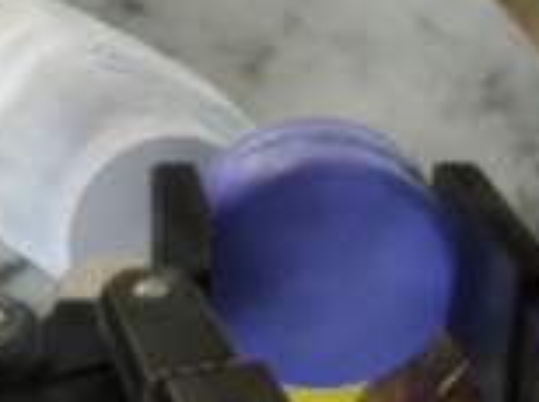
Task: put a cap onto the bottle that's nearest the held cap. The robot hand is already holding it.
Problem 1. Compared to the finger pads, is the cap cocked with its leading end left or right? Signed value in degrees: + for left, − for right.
0

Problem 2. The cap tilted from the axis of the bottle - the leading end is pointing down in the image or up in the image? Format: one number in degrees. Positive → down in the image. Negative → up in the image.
-15

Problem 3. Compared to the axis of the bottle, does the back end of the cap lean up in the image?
no

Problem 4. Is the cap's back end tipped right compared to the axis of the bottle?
no

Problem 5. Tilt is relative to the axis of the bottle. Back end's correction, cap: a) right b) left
a

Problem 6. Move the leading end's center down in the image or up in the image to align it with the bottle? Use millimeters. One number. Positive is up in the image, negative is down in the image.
-5.1

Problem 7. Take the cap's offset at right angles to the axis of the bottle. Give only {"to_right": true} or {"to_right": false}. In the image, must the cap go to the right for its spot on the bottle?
{"to_right": false}

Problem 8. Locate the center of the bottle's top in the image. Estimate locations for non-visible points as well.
(171, 239)

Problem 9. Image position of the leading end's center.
(310, 228)

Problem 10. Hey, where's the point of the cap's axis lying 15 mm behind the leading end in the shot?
(326, 287)

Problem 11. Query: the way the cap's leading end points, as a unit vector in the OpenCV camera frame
[-0.01, -0.38, 0.93]

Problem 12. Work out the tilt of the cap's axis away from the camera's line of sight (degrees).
35°

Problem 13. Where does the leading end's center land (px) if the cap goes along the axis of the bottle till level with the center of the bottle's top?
(279, 202)
